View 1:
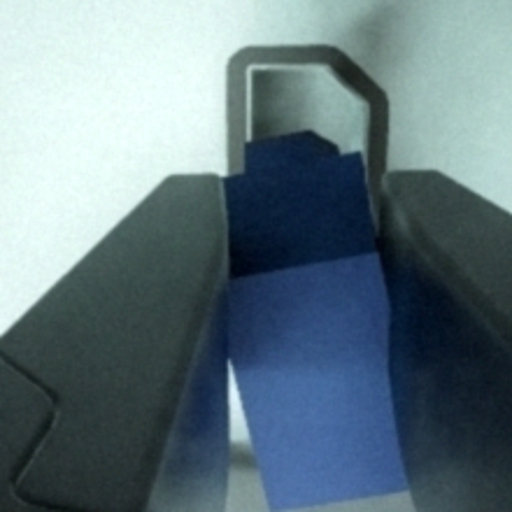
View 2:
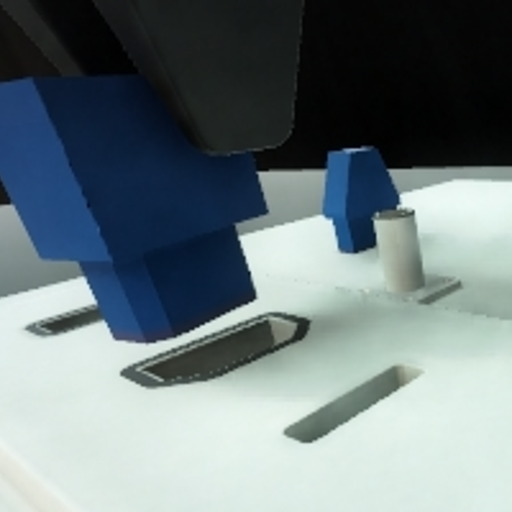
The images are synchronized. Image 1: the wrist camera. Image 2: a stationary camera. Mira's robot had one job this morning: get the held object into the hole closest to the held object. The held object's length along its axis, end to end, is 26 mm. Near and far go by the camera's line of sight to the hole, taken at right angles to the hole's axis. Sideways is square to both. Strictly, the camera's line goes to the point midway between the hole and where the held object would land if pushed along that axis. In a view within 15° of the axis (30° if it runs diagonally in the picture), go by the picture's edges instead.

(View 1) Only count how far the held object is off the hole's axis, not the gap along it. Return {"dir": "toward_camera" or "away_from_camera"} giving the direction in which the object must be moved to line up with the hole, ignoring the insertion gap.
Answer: {"dir": "toward_camera"}
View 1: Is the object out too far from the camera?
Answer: Yes
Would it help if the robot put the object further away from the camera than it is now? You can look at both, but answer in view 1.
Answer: No
